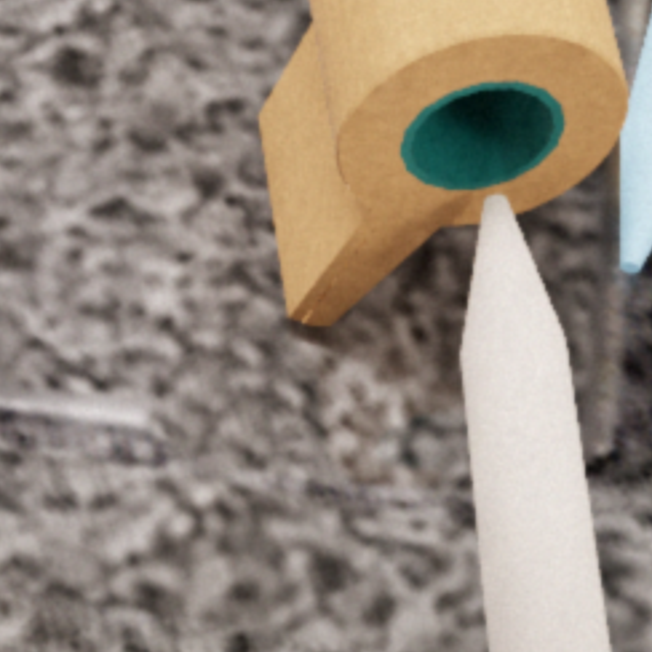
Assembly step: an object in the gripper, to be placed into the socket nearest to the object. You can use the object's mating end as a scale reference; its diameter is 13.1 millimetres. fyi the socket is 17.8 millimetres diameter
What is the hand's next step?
Tilt the object's back end 4° right, pivoting on its leading end. Shift the object 8.4 mm closer to the camera. Then guide it straight in.
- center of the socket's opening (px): (482, 138)
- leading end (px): (495, 201)
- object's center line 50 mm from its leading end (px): (538, 556)
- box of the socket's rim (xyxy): [410, 89, 554, 183]
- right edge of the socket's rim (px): (554, 119)
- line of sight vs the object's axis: 55°
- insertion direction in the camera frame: [-0.14, -0.93, 0.34]
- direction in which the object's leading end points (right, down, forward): [-0.06, -0.94, 0.34]
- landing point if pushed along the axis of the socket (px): (490, 177)
